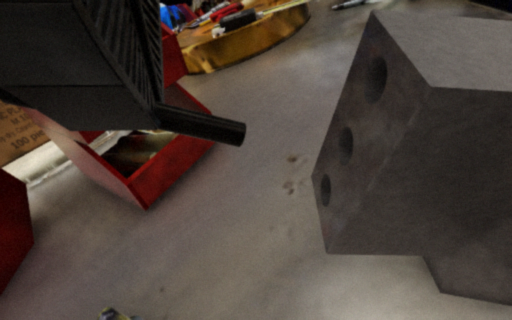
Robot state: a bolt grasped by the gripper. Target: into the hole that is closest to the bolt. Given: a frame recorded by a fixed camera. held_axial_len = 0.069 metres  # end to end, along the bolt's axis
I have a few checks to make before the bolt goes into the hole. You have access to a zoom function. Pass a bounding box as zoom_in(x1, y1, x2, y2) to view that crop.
zoom_in(110, 0, 370, 260)
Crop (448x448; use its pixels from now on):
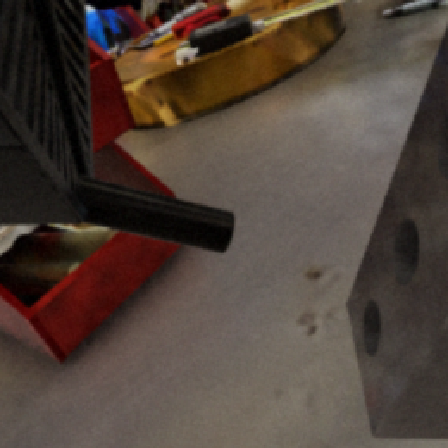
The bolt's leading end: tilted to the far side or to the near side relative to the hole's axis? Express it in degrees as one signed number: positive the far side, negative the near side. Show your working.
If it were straight, the bolt would be seen about 88° from end-on
It's seen about 80° from end-on
Its tail end leans 88 - 80 = 8° to the near side, so its leading end points to the far side
Answer: 8
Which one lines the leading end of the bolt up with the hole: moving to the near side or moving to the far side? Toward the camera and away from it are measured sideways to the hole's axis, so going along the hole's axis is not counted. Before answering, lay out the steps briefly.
Leading end at (229, 233), hole at (405, 252)
Gap along the axis ≈ 34.2 mm
Pushed straight in, it lands at (398, 241)
Its miss has a component of 7.1 px to the far side
Scale that way ≈ 1.93 px/mm
Offset = 7.1 / 1.93 = 3.7 mm
Answer: near side
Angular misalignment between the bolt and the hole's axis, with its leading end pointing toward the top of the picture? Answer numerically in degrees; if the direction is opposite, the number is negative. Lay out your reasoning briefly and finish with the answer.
Leading end at (229, 233)
20 mm back along its center line: (126, 209)
If it were straight, that would be at (126, 228)
The difference has a component of 18.4 px toward the top of the picture
At about 5.29 px/mm, that's 18.4 / 5.29 = 3.5 mm
Its tail end leans asin(3.5 / 20) = 10° that way, so its leading end points toward the bottom of the picture
Answer: -10
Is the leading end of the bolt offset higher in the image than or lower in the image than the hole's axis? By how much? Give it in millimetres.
2.0 mm higher
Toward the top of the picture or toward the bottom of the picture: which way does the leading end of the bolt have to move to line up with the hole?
down
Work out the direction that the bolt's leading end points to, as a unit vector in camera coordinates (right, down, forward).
[0.95, 0.20, 0.23]
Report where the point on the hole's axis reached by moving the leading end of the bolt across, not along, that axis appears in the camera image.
(229, 243)
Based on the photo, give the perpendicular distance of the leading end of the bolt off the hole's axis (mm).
4.2
